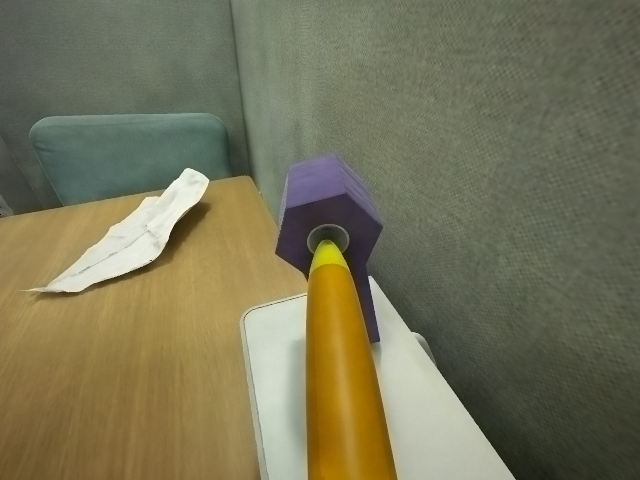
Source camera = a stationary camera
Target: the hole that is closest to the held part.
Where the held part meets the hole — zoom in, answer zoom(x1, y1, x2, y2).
zoom(260, 210, 410, 360)
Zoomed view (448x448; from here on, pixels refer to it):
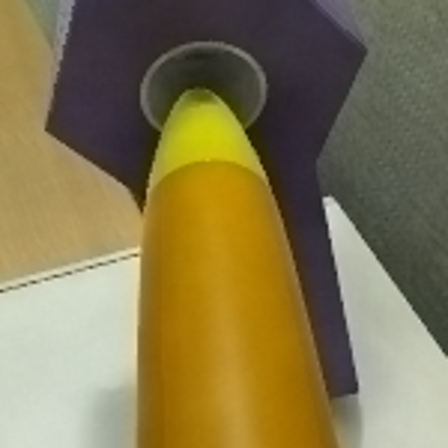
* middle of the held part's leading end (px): (198, 105)
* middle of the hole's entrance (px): (203, 94)
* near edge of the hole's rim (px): (197, 47)
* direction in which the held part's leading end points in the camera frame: [-0.05, -0.53, 0.85]
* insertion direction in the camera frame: [-0.05, -0.59, 0.81]
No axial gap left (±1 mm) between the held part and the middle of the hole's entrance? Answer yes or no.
yes
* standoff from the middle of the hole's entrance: 0.9 mm
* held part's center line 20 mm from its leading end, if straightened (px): (216, 256)
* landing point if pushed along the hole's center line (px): (197, 99)
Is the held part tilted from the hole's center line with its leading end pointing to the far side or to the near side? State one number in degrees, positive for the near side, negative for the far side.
-4
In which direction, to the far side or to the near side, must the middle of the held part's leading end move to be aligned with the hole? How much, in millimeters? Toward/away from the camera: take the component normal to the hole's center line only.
0.5 mm to the near side
